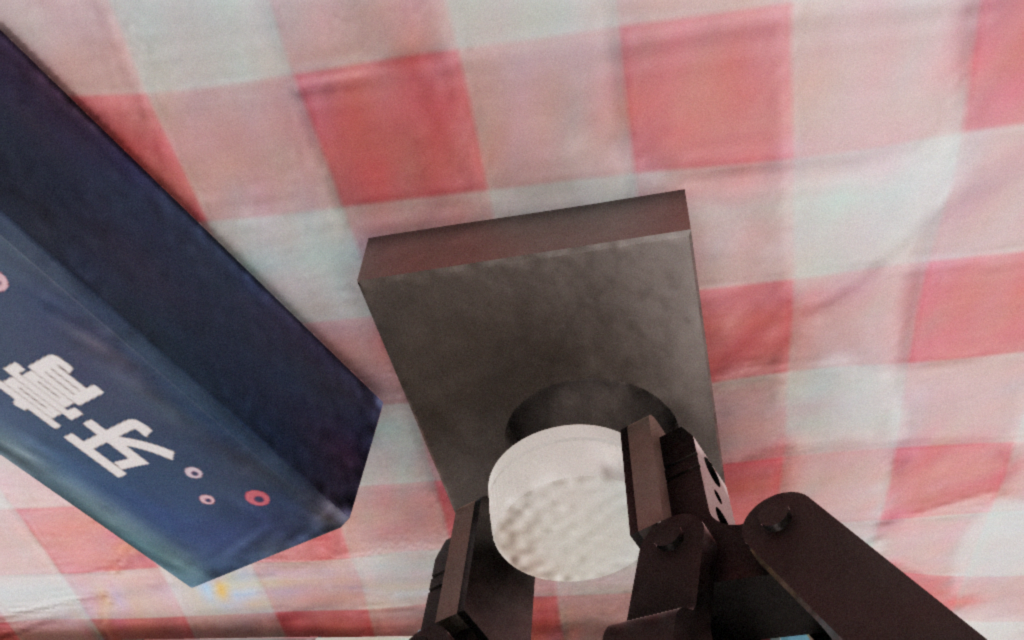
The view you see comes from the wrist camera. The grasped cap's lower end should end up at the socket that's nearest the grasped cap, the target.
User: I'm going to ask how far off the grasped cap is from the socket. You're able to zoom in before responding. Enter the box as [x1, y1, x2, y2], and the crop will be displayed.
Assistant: [420, 230, 820, 630]
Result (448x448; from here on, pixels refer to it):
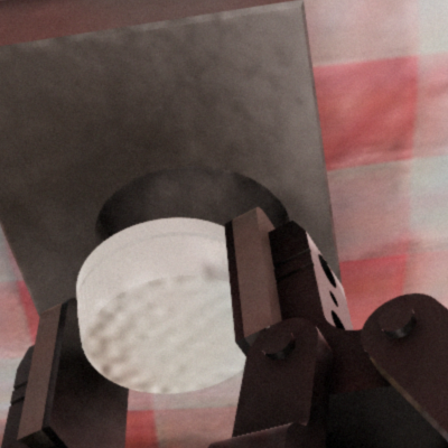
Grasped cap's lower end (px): (168, 283)
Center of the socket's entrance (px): (192, 236)
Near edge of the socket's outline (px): (192, 166)
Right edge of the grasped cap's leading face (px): (259, 275)
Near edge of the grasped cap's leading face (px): (166, 217)
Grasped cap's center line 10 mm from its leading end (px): (174, 323)
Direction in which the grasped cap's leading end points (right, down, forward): [-0.07, -0.62, 0.78]
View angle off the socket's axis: 48.0°
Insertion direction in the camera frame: [0.05, -0.66, 0.75]
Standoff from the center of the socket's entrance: 14.7 mm
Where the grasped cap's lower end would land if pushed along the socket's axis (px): (168, 226)
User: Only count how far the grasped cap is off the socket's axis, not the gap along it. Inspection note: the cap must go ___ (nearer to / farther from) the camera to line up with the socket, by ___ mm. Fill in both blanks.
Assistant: Farther from, 2.8 mm
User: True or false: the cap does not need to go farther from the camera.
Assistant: False
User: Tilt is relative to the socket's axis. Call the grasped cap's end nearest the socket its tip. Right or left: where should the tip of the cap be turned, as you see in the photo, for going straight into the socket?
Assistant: right
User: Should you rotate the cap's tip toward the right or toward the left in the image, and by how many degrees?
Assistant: Toward the right, 7.0°
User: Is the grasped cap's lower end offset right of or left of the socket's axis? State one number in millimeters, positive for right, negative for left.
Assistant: -4.9
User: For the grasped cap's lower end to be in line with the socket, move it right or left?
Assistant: Right
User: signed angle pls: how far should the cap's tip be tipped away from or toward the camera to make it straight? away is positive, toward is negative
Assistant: -2.3°
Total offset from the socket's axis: 5.6 mm
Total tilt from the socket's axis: 7.3°
